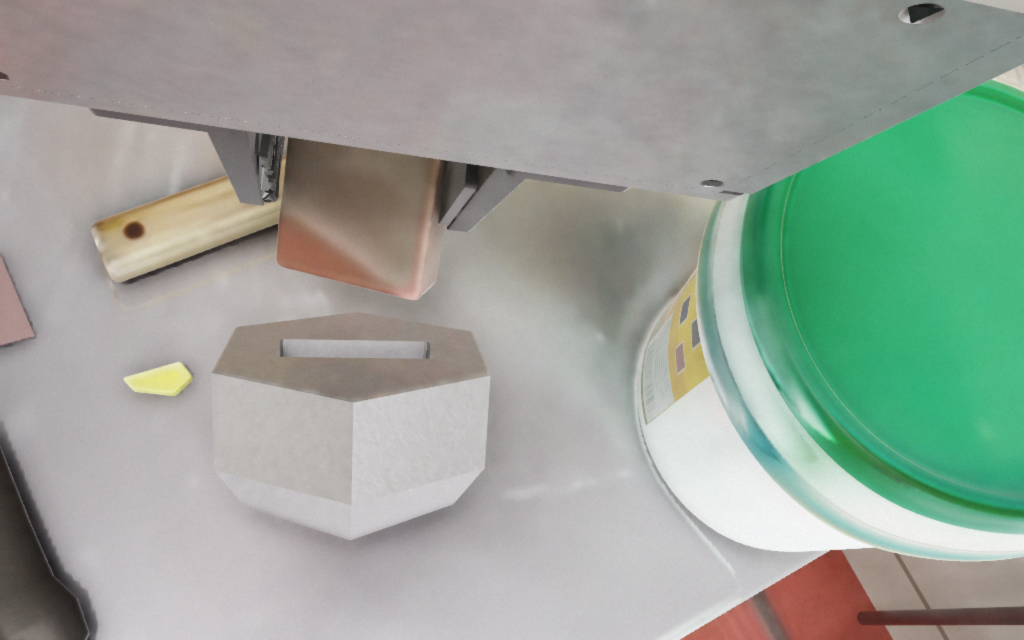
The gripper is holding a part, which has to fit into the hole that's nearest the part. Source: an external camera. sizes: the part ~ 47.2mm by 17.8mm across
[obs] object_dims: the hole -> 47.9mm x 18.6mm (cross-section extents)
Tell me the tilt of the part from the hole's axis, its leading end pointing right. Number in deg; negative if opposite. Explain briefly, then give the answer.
Leading end at [355, 276]
30 mm back along its center line: [366, 182]
If it were straight, that would be at [357, 179]
The difference has a component of 9.2 px right
At about 3.42 px/mm, that's 9.2 / 3.42 = 2.7 mm
Its tail end leans asin(2.7 / 30) = 5° that way, so its leading end points left
Answer: -5
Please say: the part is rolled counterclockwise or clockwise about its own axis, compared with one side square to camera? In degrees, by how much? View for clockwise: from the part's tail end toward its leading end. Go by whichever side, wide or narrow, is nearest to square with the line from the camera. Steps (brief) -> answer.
Across its leading end, its midline runs from [287, 258] to [425, 295]
Square to the camera, that would run from [278, 267] to [429, 286]
So it's rolled about 21° clockwise
Answer: clockwise, 21 degrees
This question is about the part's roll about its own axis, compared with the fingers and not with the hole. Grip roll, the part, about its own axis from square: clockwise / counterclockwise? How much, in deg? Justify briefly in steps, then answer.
Across its leading end, its midline runs from [287, 258] to [425, 295]
Square in the fingers, that would run from [278, 268] to [429, 285]
So it's rolled about 23° clockwise
Answer: clockwise, 23 degrees
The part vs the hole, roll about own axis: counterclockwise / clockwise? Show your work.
Across its leading end, its midline runs from [287, 258] to [425, 295]
Matched to the hole, that would run from [278, 268] to [429, 285]
So it's rolled about 22° clockwise
Answer: clockwise
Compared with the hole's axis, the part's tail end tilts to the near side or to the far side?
near side
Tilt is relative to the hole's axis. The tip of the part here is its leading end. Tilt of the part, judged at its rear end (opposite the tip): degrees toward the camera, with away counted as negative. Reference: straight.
9°
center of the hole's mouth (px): [355, 348]
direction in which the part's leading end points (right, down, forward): [-0.18, 0.91, 0.38]
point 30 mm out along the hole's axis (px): [357, 255]
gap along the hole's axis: 23.3 mm
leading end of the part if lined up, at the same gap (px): [357, 276]
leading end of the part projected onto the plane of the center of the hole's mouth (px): [354, 349]
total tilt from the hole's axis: 10 degrees
